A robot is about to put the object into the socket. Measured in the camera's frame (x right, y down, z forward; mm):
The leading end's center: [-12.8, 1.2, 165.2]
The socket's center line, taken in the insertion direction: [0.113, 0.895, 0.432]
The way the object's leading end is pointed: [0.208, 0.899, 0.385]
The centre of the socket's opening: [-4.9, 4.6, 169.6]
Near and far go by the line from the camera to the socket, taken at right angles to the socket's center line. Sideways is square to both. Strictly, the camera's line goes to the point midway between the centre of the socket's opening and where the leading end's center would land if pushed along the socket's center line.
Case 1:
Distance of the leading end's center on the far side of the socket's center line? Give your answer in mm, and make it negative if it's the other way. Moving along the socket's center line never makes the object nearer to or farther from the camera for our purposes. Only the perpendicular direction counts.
-1.6

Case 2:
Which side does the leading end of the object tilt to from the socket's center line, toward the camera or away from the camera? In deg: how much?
Toward, 3°

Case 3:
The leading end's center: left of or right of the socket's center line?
Left

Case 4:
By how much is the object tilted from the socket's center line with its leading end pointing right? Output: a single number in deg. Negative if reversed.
5
